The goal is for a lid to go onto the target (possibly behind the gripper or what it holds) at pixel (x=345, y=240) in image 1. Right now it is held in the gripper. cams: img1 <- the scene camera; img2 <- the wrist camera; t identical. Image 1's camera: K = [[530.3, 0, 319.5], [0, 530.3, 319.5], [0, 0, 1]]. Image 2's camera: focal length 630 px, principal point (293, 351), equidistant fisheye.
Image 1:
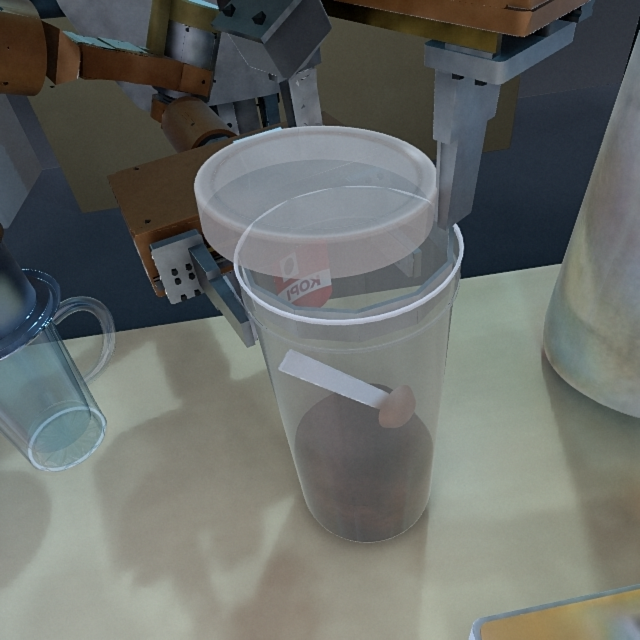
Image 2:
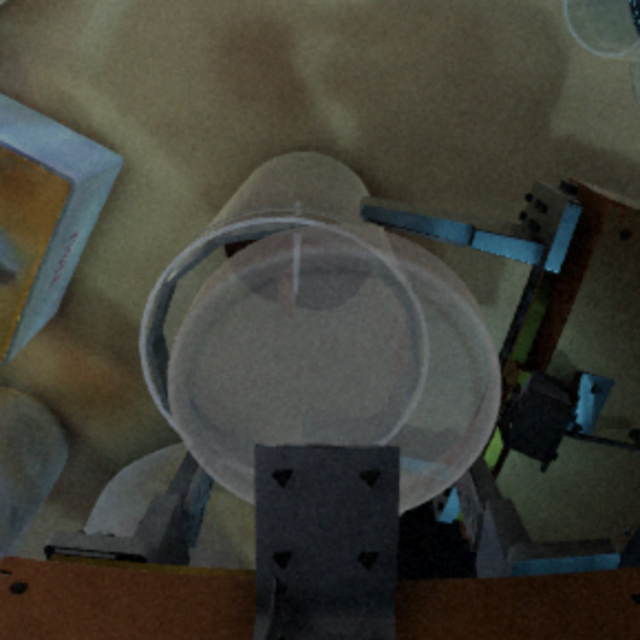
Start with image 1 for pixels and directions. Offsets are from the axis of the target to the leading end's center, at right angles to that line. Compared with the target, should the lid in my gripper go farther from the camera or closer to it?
It should go closer to the camera.

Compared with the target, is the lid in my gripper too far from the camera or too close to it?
It's too far from the camera.

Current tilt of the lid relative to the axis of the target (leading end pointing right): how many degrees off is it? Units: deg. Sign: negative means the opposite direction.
-4.8

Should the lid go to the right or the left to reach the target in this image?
The right

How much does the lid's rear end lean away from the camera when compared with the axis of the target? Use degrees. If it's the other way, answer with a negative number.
1.4
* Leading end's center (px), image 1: (317, 209)
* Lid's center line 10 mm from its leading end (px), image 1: (316, 188)
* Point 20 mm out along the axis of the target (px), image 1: (341, 198)
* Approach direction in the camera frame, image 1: [0.10, 0.73, 0.68]
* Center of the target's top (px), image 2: (282, 362)
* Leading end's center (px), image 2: (334, 374)
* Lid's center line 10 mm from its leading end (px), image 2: (333, 392)
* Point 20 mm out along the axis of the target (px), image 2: (278, 393)
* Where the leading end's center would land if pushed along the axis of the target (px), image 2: (334, 362)
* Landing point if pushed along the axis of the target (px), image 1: (319, 226)

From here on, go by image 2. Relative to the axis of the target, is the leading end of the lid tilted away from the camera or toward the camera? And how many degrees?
4.7 degrees toward

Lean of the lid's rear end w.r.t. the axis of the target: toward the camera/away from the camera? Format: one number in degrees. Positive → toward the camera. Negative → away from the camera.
-4.7
